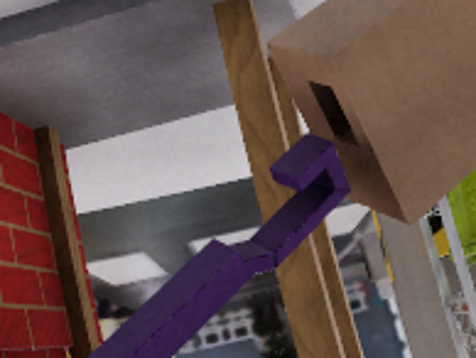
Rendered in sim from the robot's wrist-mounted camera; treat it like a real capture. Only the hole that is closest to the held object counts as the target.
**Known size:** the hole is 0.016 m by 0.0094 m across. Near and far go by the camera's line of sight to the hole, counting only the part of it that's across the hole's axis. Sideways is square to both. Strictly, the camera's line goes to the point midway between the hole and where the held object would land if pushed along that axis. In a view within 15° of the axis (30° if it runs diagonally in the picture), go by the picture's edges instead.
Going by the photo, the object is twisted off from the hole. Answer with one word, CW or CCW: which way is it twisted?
CW

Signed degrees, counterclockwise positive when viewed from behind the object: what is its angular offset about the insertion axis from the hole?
-11

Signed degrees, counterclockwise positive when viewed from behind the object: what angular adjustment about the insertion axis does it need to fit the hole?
+11

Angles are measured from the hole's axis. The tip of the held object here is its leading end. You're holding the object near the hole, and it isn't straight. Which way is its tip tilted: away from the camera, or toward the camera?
away

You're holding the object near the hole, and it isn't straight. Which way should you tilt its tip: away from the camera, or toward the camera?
toward

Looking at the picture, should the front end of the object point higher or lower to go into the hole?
lower

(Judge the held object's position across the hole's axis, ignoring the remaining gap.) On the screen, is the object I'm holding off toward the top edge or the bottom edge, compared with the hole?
bottom

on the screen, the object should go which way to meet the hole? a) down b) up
b

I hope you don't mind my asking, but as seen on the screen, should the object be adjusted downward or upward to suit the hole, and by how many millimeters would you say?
Upward, 7.4 mm
